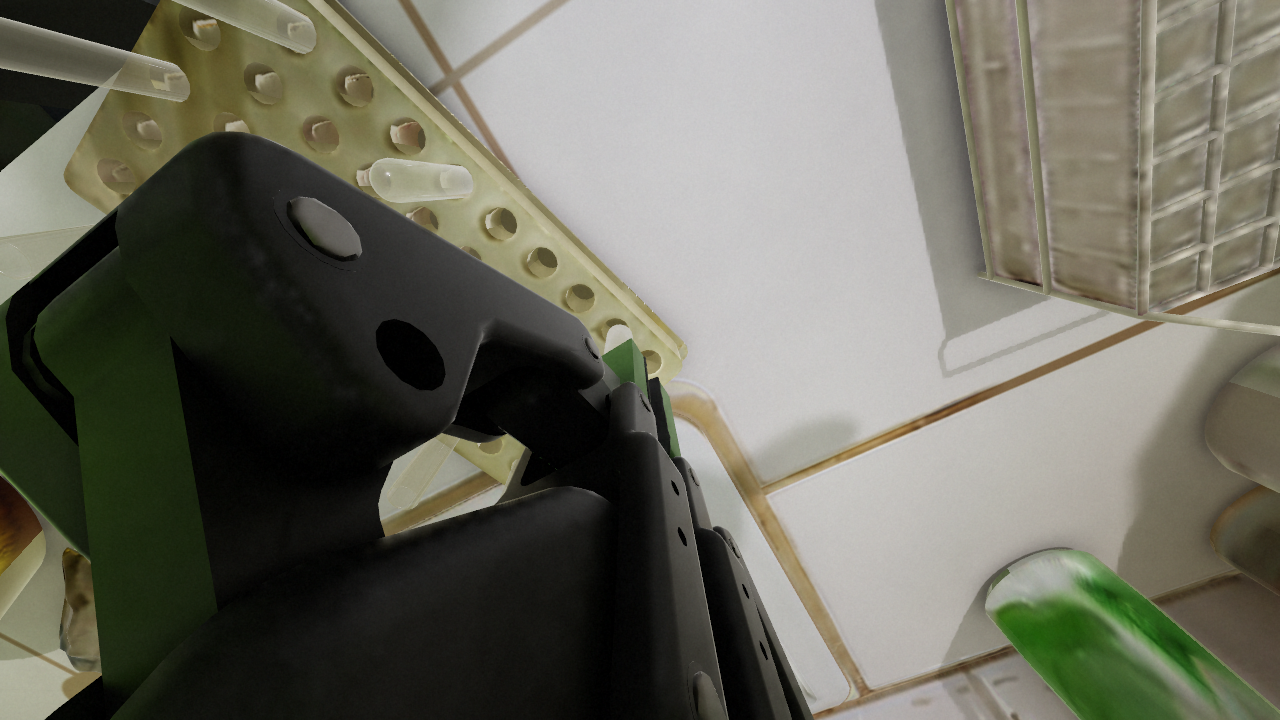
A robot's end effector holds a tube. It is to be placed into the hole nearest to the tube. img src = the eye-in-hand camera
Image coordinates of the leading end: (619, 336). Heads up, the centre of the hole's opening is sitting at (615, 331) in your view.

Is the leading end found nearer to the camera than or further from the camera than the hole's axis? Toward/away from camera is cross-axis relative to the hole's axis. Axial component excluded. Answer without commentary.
Further

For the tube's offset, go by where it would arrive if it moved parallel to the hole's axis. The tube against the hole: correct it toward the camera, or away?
toward the camera

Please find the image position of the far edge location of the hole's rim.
(615, 344)

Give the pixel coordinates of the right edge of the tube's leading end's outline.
(632, 337)

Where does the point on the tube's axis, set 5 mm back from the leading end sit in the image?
(619, 340)

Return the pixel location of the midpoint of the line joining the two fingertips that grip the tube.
(620, 384)

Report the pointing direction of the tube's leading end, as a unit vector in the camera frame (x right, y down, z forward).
[-0.02, -0.39, 0.92]

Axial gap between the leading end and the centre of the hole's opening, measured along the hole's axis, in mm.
1.4 mm

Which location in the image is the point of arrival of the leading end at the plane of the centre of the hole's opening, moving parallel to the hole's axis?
(619, 335)
